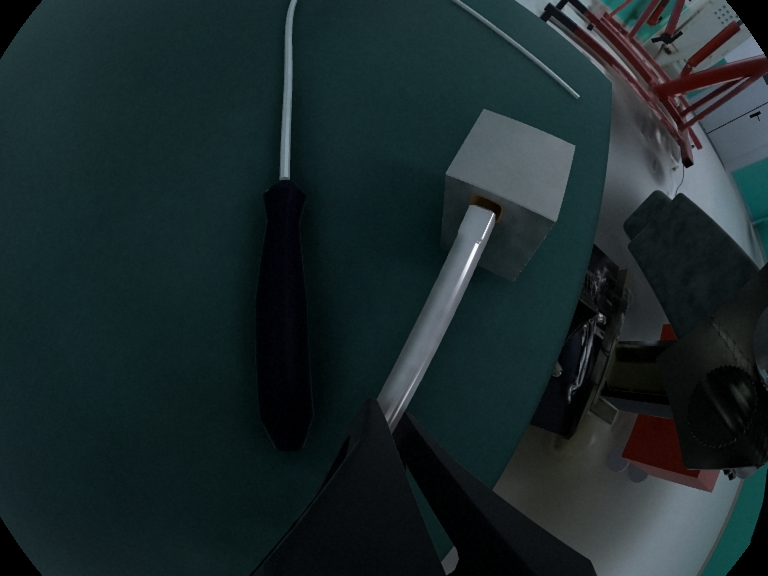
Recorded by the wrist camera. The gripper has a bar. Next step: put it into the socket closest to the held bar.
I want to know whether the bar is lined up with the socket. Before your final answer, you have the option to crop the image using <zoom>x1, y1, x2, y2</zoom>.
<zoom>420, 150, 560, 290</zoom>
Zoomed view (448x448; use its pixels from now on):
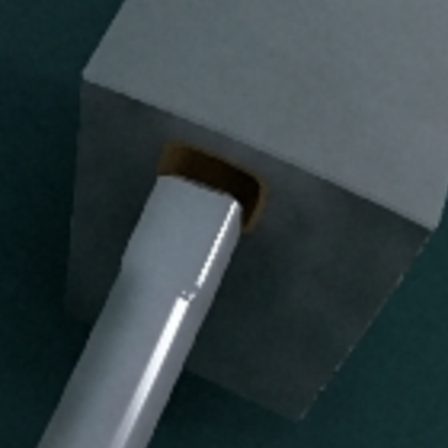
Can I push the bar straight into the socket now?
No. Tilt the bar's tail end 11° closer to the camera, pivoting on its leading end. Then slide it straight in.
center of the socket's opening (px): (210, 187)
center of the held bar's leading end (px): (203, 198)
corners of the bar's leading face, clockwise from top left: (161, 164), (244, 194), (242, 231), (165, 202)
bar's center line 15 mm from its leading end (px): (150, 319)
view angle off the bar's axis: 66°
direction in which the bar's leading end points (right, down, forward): [0.44, -0.89, 0.05]
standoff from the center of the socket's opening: 1.4 mm
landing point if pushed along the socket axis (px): (207, 189)
